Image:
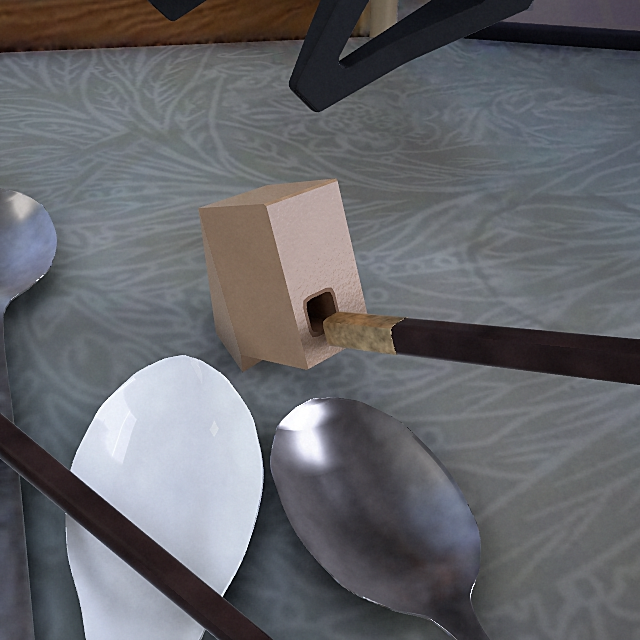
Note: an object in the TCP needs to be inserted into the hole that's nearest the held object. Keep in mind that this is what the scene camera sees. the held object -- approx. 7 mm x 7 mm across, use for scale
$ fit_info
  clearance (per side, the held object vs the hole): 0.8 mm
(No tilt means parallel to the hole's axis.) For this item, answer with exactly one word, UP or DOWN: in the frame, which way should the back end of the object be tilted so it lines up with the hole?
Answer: DOWN

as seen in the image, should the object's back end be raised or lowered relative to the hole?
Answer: it should be lowered.

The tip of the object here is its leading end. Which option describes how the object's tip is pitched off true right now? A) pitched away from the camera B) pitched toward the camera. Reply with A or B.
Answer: B

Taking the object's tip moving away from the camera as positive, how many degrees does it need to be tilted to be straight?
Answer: 3°

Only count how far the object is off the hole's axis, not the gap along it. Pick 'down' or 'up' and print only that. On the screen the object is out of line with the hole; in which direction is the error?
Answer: down

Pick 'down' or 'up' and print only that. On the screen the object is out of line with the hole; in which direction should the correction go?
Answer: up

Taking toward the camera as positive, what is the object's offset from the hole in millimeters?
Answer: -2.3 mm

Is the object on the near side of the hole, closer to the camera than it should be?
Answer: No

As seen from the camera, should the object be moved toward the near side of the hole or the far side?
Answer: near
